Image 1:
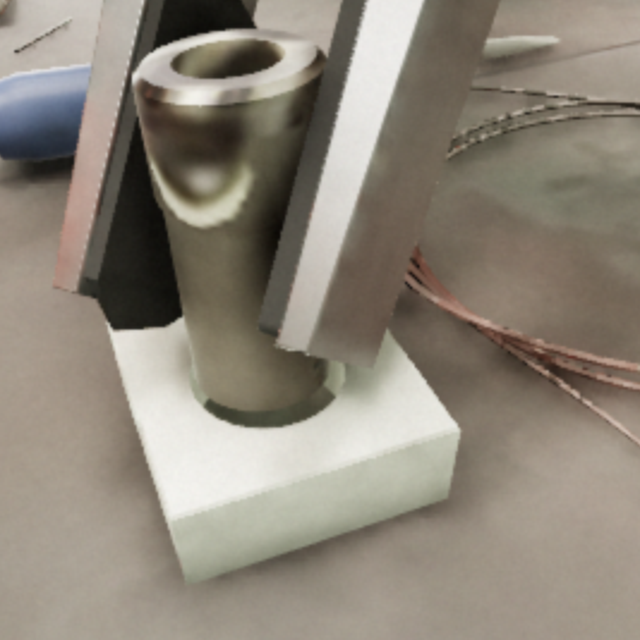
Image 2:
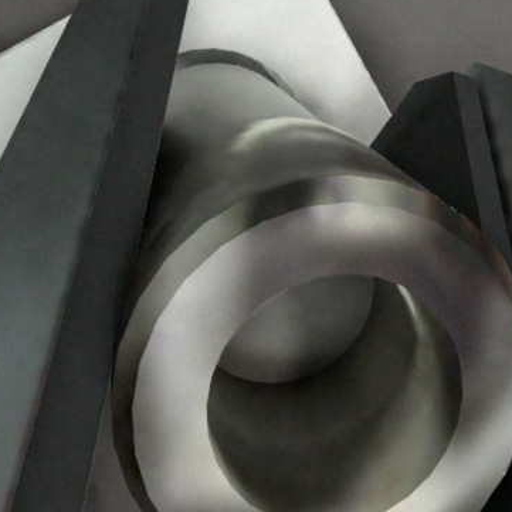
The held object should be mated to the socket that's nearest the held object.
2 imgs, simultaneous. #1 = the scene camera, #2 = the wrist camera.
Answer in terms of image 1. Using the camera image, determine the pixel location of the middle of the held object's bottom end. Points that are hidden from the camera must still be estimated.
[263, 365]
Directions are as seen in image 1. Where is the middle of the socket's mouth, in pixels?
[266, 371]
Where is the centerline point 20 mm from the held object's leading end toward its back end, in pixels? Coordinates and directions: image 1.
[248, 248]
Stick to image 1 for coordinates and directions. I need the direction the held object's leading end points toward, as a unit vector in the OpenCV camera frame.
[0.08, 0.73, 0.68]
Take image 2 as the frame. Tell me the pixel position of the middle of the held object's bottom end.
[214, 154]
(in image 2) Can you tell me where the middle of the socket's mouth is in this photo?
[209, 152]
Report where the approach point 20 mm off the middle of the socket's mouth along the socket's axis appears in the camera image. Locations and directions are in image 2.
[229, 201]
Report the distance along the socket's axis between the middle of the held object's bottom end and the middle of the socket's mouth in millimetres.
1.3 mm
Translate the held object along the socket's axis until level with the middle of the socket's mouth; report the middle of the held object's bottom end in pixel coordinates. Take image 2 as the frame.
[213, 152]
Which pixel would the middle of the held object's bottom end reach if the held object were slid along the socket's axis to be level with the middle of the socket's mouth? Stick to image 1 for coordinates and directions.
[263, 371]
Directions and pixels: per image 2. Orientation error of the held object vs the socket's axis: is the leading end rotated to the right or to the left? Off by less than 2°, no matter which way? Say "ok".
Left
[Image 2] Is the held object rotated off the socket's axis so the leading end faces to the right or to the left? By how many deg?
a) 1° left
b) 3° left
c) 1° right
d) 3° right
b
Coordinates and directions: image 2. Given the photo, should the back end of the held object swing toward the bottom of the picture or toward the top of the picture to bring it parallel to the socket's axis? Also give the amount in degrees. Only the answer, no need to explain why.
3° up
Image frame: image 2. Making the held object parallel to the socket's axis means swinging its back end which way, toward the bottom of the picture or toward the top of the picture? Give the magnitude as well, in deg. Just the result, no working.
3° up
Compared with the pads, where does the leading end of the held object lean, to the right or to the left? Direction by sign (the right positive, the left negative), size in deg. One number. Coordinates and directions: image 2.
0
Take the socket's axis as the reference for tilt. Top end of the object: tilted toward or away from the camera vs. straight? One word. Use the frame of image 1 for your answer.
away
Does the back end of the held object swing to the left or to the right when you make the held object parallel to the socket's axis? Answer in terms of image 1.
Right
